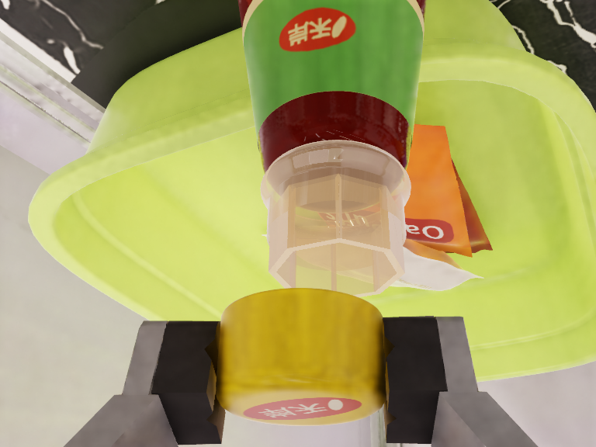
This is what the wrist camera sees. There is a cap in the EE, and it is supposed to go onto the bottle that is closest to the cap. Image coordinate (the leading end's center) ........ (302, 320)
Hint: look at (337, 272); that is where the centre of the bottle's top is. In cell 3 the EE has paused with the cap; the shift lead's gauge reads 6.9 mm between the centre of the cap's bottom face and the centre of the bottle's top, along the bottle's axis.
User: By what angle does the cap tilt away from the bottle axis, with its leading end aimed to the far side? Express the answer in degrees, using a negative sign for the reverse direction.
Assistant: -1
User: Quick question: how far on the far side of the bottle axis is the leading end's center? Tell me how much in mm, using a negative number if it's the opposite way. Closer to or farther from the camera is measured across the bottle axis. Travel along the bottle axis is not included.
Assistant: 6.7
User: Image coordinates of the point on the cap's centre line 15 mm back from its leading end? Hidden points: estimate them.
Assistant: (301, 398)
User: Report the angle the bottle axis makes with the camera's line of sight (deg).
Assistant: 63 deg
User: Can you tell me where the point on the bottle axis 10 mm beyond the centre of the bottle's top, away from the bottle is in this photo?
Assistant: (338, 321)
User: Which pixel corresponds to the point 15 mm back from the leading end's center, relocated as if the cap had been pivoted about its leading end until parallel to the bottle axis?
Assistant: (301, 397)
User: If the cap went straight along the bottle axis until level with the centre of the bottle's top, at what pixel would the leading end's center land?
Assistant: (302, 288)
